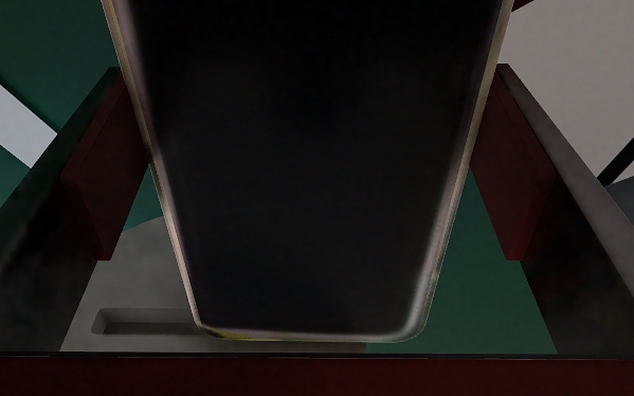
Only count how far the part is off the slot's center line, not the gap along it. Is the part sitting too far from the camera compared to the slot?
No

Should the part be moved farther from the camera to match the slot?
Yes

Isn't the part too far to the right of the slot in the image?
Yes

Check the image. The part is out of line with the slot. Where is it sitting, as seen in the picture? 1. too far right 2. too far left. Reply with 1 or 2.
1

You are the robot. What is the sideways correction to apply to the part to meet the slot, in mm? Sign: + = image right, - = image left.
-43.2 mm
